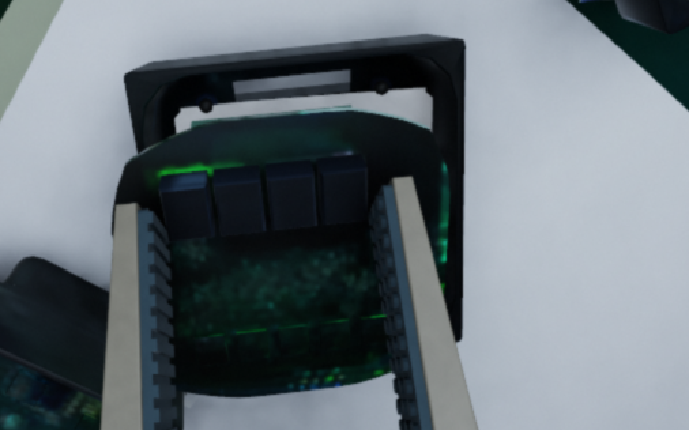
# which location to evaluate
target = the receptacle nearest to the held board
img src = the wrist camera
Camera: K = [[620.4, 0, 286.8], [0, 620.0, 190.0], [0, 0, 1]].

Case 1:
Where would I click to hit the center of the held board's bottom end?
(284, 249)
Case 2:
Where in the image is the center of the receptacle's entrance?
(309, 221)
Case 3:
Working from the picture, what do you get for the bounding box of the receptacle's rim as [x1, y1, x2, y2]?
[131, 47, 458, 367]
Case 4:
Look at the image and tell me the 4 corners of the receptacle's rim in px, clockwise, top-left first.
(131, 80), (458, 47), (456, 337), (183, 367)
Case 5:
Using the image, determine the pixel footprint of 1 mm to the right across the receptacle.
3.6
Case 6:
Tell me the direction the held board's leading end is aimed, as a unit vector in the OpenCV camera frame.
[-0.09, -0.48, 0.87]
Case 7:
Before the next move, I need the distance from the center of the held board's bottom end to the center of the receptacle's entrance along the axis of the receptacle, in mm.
7.1
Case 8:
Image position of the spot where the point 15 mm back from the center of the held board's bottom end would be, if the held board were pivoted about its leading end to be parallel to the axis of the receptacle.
(287, 275)
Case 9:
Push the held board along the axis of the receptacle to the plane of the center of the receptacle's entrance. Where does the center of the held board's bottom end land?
(282, 237)
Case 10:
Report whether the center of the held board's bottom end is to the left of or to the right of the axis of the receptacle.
left
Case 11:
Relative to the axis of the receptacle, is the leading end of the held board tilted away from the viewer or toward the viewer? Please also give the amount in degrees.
8.1 degrees toward
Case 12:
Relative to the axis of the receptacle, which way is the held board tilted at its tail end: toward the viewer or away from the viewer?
away
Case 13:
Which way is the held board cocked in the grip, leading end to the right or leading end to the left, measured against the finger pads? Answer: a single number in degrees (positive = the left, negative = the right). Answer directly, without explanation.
0.5
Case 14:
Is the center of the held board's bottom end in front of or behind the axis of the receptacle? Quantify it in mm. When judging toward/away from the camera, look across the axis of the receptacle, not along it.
3.7 mm behind
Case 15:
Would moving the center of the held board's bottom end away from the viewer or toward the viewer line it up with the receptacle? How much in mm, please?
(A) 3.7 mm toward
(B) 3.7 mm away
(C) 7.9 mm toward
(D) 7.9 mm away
A
